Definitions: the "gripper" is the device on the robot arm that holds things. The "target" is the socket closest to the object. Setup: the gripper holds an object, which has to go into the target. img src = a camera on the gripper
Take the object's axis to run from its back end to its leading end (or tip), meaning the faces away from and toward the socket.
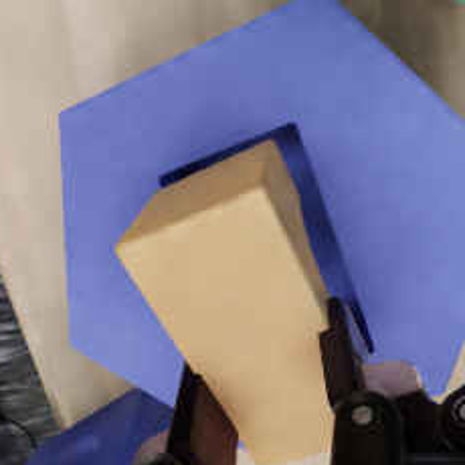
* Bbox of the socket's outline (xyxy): [156, 118, 377, 388]
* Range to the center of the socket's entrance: 17.1 cm
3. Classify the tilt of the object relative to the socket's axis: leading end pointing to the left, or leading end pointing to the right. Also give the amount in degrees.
Right, 4°
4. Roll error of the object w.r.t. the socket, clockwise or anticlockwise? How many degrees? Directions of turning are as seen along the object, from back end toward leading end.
Anticlockwise, 3°
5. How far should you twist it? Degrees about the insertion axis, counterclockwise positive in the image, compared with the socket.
-3
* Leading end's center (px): (269, 277)
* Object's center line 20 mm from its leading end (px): (264, 310)
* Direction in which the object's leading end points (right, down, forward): [0.09, -0.54, 0.84]
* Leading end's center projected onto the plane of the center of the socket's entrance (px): (269, 269)
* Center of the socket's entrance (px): (275, 271)
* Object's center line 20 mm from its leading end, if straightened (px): (268, 307)
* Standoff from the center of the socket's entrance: 6.1 mm
